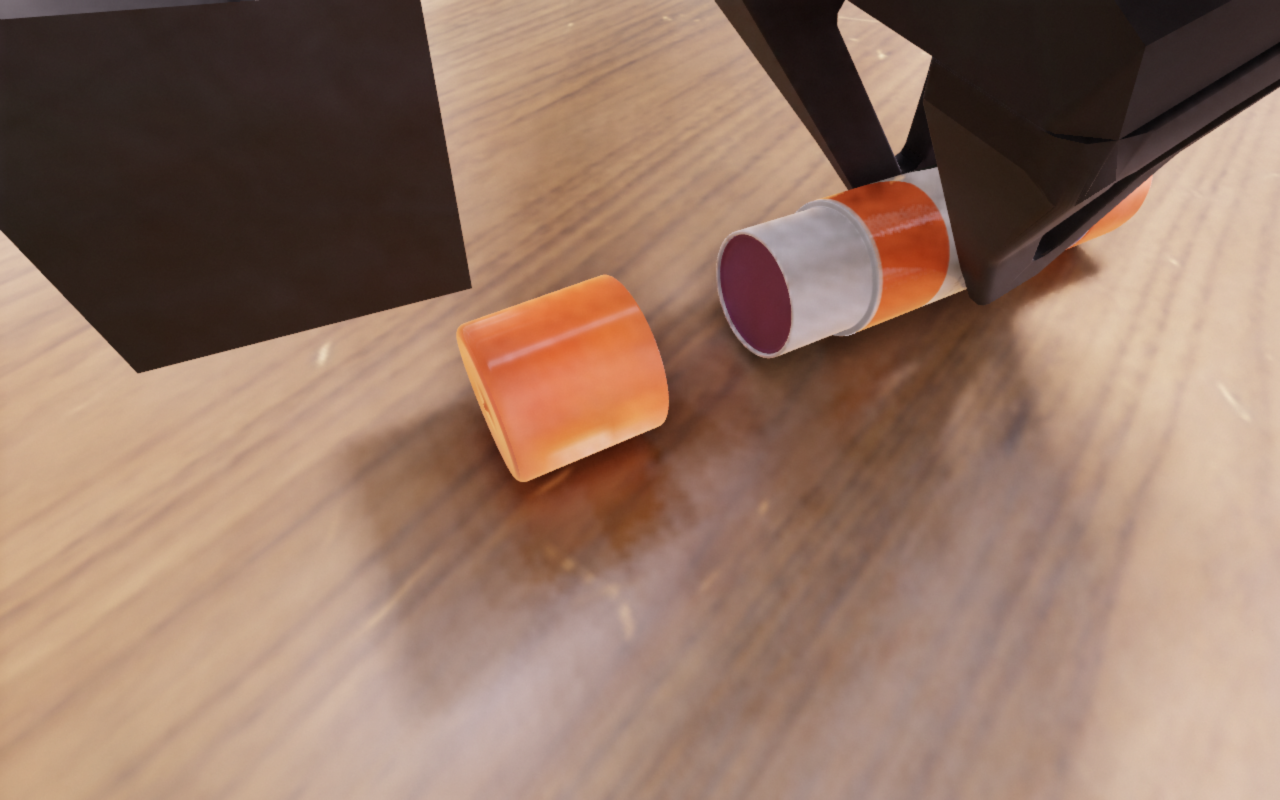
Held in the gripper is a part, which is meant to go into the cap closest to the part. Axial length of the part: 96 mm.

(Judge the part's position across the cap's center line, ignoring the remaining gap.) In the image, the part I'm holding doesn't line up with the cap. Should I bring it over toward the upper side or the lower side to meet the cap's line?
lower
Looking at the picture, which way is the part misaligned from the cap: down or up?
Up
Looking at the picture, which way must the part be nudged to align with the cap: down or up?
Down
